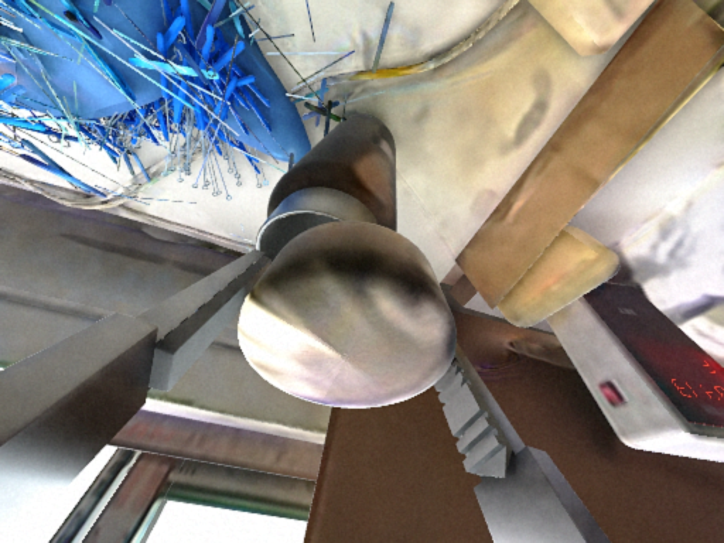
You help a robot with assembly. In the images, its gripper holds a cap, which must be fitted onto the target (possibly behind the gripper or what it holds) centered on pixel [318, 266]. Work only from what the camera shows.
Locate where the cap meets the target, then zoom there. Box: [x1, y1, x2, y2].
[150, 140, 470, 460]
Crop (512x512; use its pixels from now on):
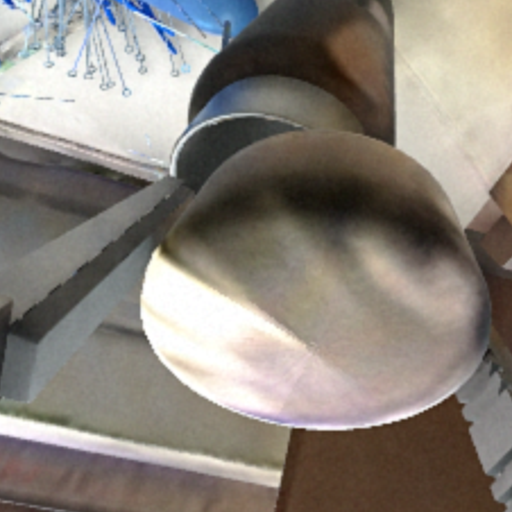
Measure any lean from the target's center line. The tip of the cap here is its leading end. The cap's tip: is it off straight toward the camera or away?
Away, by 10°.
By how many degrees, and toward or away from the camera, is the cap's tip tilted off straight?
10 degrees, away from the camera.
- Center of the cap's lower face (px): (324, 256)
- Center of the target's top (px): (269, 203)
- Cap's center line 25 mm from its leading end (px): (315, 337)
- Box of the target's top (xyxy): [169, 109, 370, 267]
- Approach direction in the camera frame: [0.11, -0.67, 0.73]
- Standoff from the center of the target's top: 16.5 mm
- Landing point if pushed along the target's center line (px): (332, 212)
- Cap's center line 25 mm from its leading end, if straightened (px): (307, 348)
